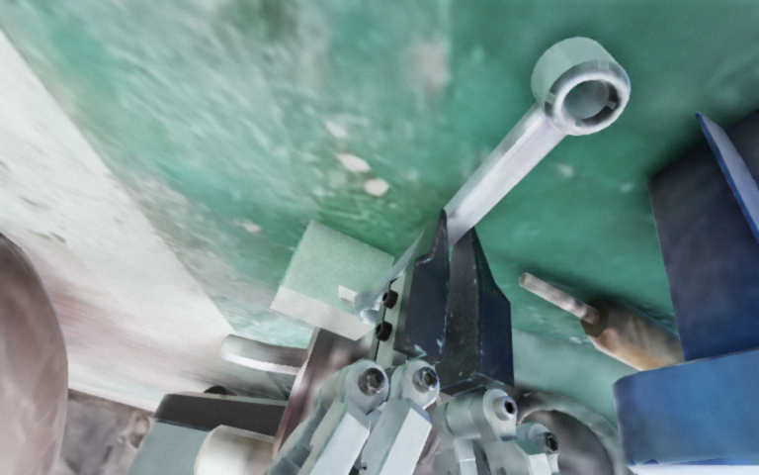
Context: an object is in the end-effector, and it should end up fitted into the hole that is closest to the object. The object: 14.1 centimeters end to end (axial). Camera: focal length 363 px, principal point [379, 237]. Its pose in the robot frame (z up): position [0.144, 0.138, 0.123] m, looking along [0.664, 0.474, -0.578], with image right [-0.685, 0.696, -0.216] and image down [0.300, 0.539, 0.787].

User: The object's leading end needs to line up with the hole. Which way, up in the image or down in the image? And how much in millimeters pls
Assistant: up, 14.8 mm
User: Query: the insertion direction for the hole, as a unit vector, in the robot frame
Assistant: [0.94, 0.34, 0.00]
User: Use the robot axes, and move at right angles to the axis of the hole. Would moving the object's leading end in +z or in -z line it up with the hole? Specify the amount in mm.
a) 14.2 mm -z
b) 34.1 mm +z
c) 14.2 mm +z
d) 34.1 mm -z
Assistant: a
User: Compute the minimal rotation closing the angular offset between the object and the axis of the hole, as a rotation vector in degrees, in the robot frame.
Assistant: [-4, 10, 2]
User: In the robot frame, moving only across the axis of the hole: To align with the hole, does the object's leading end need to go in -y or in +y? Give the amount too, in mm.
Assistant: -y, 4.1 mm
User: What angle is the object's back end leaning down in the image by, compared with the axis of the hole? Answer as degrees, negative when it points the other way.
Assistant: -10
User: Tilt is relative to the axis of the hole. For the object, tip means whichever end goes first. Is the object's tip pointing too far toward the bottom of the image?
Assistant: Yes
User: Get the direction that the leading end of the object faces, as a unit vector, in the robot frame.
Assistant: [0.93, 0.31, 0.19]
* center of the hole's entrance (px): [354, 299]
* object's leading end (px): [364, 318]
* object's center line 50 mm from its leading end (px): [418, 263]
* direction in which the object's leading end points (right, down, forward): [-0.46, 0.60, 0.65]
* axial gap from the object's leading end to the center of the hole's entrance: 13.5 mm
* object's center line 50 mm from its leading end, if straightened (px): [412, 281]
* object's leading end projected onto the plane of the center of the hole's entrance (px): [355, 326]
